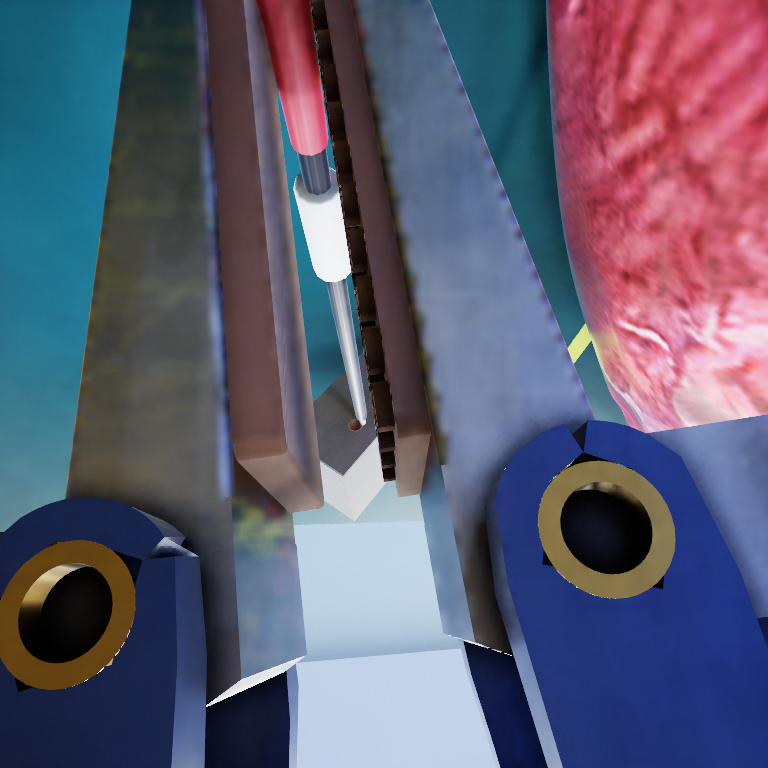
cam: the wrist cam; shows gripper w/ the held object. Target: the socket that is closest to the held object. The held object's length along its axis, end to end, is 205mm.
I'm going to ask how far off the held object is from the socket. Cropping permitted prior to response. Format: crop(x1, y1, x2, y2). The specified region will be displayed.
crop(310, 370, 410, 470)
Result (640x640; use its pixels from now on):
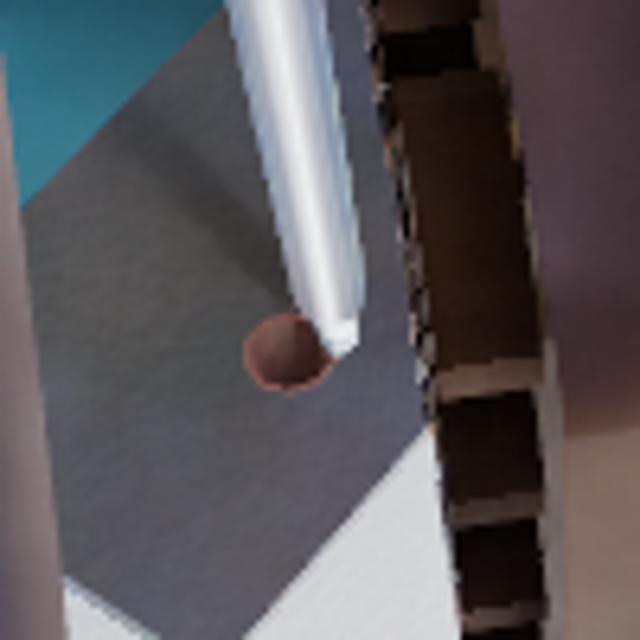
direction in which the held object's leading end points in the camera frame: [0.01, 0.31, 0.95]
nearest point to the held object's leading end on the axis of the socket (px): (288, 342)
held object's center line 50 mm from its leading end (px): (287, 69)
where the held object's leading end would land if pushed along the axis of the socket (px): (340, 345)
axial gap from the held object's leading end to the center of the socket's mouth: 0.1 cm
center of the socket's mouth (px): (290, 352)

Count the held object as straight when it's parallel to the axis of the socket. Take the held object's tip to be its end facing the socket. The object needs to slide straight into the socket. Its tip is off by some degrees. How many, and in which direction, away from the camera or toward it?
20 degrees, away from the camera.
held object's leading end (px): (338, 335)

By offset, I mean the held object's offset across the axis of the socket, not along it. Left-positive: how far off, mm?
-3 mm
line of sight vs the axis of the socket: 34°
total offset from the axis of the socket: 0.3 cm
